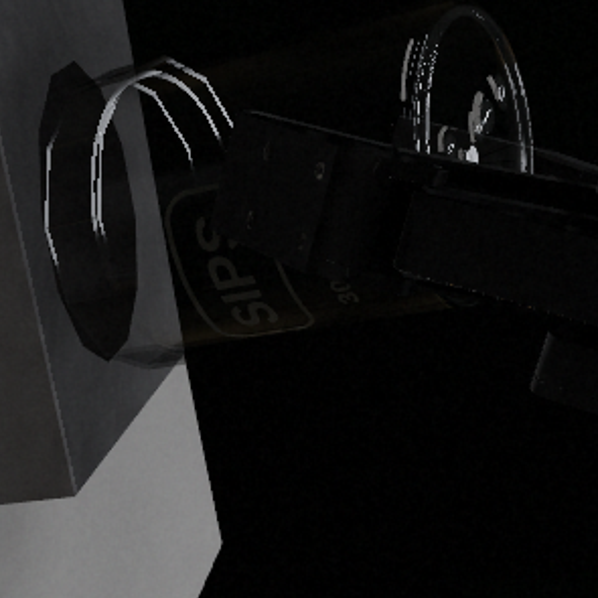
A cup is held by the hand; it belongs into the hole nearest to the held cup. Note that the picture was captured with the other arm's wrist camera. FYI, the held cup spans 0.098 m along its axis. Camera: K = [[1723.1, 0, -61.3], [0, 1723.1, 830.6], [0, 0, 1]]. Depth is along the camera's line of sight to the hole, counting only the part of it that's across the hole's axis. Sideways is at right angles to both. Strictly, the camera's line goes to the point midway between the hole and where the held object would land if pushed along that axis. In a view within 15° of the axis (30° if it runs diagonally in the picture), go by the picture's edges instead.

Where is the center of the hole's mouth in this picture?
(91, 214)
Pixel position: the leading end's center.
(129, 223)
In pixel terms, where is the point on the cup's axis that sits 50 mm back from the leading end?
(296, 187)
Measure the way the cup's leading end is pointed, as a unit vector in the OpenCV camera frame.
[-0.76, -0.05, 0.65]
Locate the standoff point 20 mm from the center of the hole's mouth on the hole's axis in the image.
(162, 201)
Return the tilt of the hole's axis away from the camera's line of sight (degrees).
71°
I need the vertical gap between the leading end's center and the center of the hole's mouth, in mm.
10.8 mm
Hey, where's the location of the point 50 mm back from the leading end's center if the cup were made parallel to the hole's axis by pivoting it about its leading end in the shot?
(316, 189)
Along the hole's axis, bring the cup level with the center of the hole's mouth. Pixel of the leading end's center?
(91, 229)
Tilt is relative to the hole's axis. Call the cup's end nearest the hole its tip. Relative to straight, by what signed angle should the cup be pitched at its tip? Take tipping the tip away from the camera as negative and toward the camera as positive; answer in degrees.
+16°
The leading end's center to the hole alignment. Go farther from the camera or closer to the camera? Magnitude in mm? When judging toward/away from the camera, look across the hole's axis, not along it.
Farther, 1.6 mm
